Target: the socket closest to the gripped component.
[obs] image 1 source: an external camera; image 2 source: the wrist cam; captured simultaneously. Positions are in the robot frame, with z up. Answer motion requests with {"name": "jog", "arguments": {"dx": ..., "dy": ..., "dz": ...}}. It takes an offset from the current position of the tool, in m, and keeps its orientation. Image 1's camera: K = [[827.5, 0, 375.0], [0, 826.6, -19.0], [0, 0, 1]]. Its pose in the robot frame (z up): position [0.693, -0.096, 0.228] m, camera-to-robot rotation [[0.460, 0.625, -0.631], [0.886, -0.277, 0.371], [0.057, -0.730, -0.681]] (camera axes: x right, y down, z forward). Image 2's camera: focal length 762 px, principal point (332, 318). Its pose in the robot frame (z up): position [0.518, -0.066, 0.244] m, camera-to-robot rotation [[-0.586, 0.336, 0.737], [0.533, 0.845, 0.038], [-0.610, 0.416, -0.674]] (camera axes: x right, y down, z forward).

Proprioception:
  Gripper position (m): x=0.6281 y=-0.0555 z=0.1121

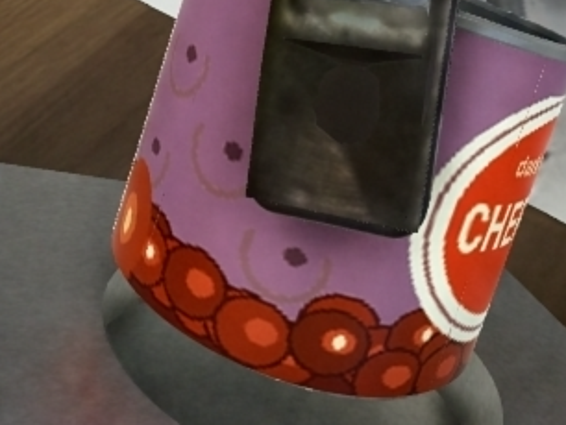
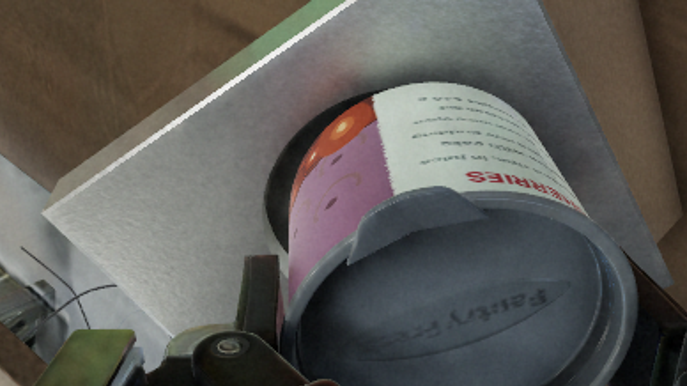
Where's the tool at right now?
x=0.6281 y=-0.0555 z=0.1121
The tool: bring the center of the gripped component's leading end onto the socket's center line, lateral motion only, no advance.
{"name": "jog", "arguments": {"dx": 0.0072, "dy": 0.0015, "dz": 0.0028}}
